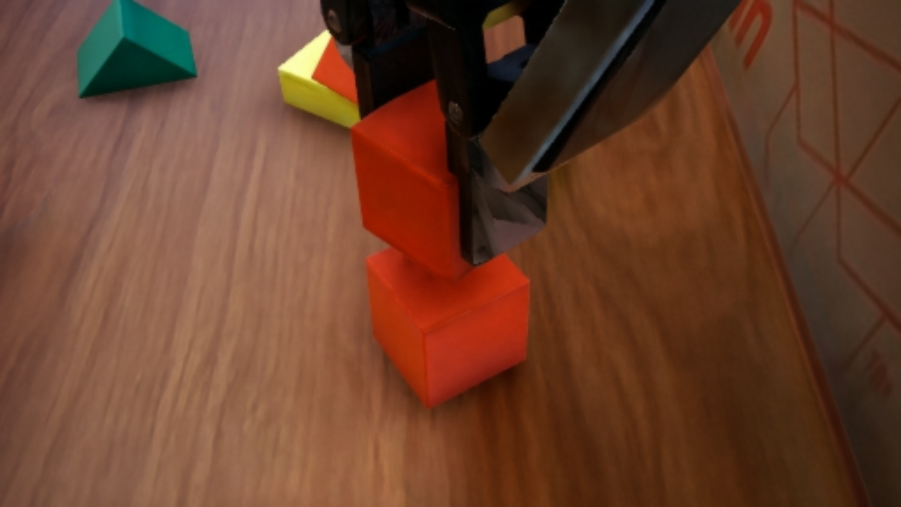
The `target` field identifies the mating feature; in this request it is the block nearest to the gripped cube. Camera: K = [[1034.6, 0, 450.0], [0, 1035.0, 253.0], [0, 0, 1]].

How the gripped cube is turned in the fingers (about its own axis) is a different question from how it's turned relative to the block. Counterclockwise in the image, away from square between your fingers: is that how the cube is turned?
Yes
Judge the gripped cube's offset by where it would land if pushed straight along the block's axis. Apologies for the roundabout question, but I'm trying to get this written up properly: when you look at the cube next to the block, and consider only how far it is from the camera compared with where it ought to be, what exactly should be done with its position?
Move it closer to the camera
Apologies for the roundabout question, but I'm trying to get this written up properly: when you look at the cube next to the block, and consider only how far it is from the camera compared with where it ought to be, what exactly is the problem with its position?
It's too far from the camera
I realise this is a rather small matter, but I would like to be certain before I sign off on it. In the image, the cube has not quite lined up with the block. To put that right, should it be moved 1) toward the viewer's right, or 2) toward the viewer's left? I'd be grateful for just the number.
2
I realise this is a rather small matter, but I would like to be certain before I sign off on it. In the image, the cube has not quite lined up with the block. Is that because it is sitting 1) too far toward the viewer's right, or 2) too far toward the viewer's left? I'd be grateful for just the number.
1
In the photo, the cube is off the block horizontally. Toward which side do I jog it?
The left side
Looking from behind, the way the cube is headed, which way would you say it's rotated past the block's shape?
Counterclockwise.
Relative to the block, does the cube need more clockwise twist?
Yes.
